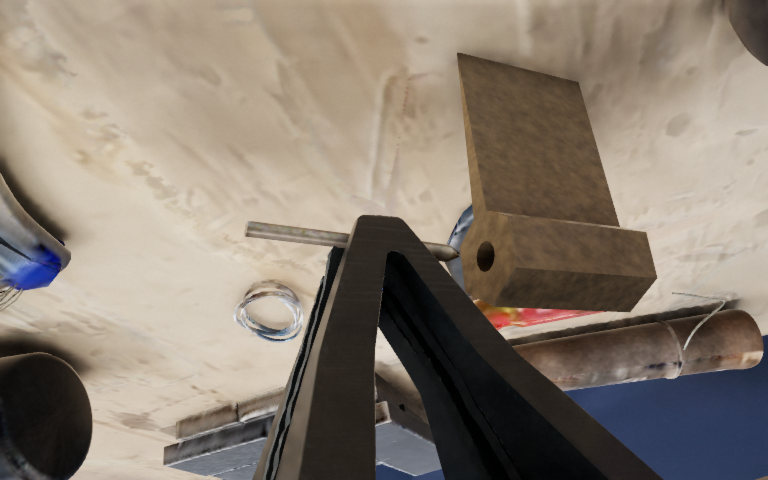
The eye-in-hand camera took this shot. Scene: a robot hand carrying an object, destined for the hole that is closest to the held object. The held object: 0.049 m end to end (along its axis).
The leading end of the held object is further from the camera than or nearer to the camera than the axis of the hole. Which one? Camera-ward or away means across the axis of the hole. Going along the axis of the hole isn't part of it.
Nearer
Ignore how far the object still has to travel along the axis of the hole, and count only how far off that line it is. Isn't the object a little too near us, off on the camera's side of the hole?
Yes
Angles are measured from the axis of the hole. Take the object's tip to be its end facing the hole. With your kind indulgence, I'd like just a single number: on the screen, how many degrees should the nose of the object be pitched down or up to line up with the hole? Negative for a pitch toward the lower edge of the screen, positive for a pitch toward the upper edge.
+2°
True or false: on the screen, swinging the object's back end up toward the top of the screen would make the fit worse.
True
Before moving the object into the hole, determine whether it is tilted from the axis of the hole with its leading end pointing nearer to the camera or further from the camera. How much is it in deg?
0°
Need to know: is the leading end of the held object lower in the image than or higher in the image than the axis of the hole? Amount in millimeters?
Lower, 0.1 mm
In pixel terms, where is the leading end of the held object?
x=458, y=254
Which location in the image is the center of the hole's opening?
x=485, y=256
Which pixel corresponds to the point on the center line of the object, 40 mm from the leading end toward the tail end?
x=289, y=233
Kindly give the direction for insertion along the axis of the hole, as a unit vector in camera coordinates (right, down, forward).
[0.91, 0.08, 0.41]
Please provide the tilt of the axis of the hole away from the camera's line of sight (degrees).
56°
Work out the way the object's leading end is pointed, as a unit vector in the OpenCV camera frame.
[0.91, 0.12, 0.40]
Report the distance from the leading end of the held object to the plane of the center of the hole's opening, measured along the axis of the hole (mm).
9.2 mm
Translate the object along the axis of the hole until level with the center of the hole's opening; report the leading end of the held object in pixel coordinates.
x=492, y=257
